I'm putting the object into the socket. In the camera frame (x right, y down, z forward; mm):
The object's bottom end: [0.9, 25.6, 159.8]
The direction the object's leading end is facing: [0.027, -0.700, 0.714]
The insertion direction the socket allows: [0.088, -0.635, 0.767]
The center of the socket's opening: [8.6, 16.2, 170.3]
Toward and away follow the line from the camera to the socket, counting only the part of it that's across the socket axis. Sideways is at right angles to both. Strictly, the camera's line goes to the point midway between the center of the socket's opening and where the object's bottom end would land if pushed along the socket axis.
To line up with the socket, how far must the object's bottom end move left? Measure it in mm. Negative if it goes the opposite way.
-6.4
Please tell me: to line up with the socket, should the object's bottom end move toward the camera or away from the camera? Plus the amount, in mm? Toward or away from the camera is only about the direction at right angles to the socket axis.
toward, 0.8 mm
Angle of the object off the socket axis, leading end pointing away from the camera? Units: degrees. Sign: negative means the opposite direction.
-5
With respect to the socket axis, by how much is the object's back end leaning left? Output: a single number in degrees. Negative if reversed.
-4
